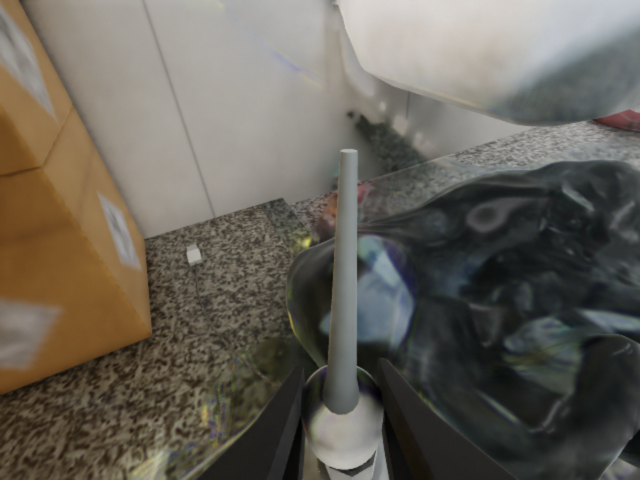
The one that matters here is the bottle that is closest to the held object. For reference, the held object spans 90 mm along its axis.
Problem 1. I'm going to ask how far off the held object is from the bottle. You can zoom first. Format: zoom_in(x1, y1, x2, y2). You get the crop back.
zoom_in(160, 180, 460, 480)
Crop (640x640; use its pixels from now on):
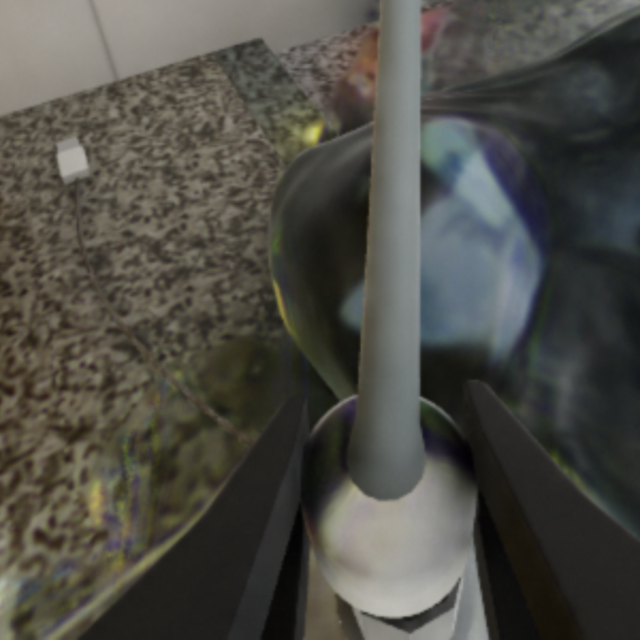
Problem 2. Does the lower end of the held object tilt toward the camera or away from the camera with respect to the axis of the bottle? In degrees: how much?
Away, 3 degrees
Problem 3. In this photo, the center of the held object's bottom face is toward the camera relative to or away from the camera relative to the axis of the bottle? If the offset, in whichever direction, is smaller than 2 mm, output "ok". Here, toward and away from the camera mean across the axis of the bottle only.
Away
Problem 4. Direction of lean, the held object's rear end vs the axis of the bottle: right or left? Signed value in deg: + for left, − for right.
0
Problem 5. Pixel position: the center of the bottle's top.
(403, 558)
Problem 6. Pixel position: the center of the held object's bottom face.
(390, 522)
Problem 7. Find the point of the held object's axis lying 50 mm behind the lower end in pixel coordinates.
(379, 353)
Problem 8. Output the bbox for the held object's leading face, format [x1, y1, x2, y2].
[310, 441, 471, 617]
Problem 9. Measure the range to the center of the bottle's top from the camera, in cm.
13.1 cm
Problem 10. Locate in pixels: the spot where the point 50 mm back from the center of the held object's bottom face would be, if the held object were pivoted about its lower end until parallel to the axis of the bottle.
(378, 333)
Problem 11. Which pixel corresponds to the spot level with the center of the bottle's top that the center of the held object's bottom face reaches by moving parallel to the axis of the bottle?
(391, 541)
